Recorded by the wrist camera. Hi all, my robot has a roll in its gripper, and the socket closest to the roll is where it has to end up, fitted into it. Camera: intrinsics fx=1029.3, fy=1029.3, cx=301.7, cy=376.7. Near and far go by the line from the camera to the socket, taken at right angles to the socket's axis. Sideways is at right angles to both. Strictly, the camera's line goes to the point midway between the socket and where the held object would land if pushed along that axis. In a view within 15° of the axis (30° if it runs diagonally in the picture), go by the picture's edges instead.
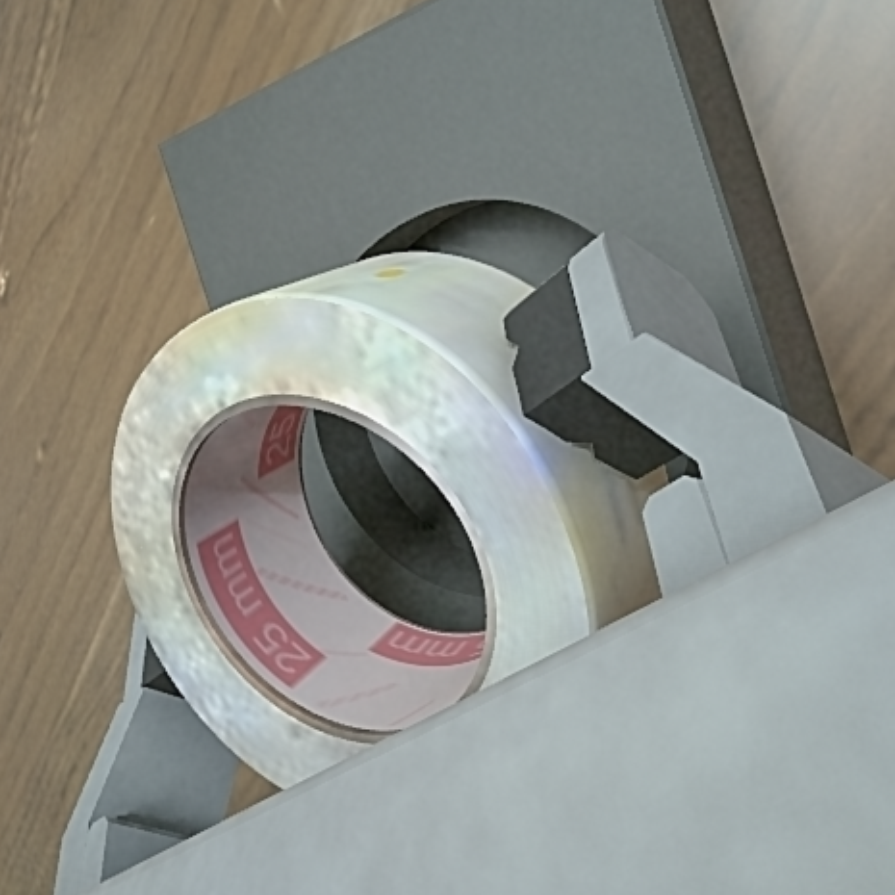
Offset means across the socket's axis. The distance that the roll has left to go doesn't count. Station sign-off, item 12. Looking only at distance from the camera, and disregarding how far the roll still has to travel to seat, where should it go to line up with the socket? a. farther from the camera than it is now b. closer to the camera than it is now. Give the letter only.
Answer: a
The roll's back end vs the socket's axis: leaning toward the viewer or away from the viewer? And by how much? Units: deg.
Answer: Away, 4°
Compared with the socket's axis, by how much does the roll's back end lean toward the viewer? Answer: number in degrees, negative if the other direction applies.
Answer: -4
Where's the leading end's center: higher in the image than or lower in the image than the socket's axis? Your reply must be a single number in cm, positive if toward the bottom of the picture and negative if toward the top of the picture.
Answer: 0.77
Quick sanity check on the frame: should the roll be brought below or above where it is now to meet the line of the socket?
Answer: Above
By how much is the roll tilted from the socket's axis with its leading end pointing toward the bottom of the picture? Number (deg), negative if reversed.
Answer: -4
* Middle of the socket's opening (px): (478, 406)
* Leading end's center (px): (427, 490)
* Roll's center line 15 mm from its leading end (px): (372, 531)
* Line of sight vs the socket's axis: 27°
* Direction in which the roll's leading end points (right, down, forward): [0.57, -0.26, 0.78]
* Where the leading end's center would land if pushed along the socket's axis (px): (522, 434)
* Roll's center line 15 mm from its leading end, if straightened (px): (374, 521)
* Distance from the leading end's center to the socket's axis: 0.90 cm
